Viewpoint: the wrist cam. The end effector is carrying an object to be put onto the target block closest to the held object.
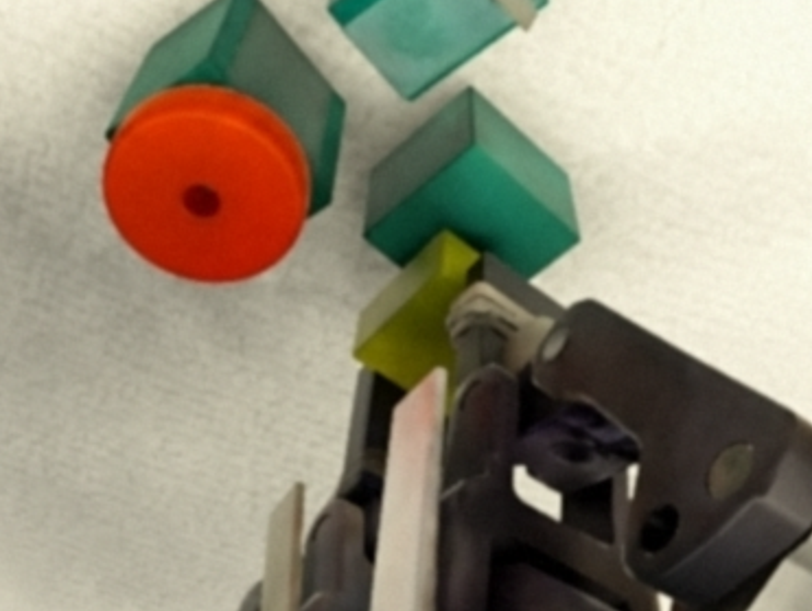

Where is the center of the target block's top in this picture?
(472, 240)
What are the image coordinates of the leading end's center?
(458, 313)
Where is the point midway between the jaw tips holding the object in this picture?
(464, 340)
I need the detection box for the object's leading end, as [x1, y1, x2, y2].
[357, 226, 560, 392]
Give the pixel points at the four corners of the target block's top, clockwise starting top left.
(359, 238), (474, 142), (584, 241), (471, 328)
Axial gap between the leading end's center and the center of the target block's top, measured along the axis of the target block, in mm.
8.7 mm
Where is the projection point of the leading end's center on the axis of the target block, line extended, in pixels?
(473, 266)
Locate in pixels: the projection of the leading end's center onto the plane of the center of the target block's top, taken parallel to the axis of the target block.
(457, 286)
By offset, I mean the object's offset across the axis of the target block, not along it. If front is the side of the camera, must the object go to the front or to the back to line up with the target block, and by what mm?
To the front, 11.2 mm.
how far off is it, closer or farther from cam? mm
farther, 11.2 mm
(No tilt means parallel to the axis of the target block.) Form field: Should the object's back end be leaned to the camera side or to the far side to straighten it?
The back end should be leaned 4° to the far side.
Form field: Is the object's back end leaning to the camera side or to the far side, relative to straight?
The back end leans 4° to the camera side.
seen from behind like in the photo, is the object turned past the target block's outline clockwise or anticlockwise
anticlockwise
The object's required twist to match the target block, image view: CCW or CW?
CW
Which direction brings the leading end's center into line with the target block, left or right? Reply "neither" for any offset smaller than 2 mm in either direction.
right
